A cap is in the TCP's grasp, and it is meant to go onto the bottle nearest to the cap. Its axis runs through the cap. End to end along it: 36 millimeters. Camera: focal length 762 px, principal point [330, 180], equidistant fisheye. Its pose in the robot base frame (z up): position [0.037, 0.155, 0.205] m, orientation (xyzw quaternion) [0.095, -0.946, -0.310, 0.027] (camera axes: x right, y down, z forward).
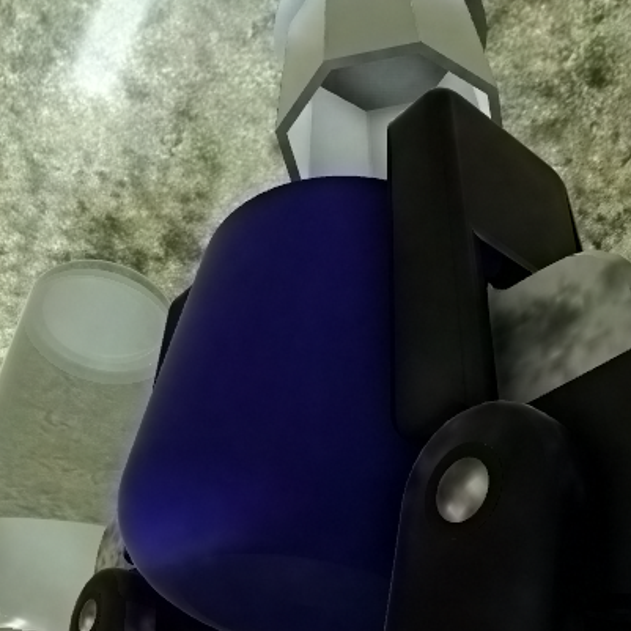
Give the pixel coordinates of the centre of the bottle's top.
[394, 148]
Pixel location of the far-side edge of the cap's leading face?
[365, 405]
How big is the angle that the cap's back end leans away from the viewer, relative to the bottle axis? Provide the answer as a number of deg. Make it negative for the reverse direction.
-1
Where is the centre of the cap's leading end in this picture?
[357, 307]
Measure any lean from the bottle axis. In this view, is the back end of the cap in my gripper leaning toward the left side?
Yes
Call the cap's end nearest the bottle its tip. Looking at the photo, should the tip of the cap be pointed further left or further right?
It should be pointed further left.
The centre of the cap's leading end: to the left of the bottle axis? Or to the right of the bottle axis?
left
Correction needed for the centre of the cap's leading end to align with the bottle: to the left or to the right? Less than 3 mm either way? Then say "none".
right
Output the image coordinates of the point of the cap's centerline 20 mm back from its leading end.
[332, 455]
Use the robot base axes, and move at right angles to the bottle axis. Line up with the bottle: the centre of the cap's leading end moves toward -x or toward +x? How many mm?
3.5 mm -x
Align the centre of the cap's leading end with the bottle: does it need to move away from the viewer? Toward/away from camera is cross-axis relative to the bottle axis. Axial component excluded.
no
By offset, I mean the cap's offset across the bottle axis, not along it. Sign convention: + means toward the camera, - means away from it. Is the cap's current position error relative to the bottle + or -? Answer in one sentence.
The error is -.
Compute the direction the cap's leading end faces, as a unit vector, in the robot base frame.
[-0.13, -0.02, -0.99]
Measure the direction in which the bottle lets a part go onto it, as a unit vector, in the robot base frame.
[0.00, 0.00, -1.00]
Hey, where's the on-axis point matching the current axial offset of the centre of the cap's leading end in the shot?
[406, 258]
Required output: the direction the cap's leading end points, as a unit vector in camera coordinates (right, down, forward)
[0.14, -0.58, 0.80]
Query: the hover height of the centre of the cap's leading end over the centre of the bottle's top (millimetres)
20.8
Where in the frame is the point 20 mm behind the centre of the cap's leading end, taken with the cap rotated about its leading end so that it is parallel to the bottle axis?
[360, 457]
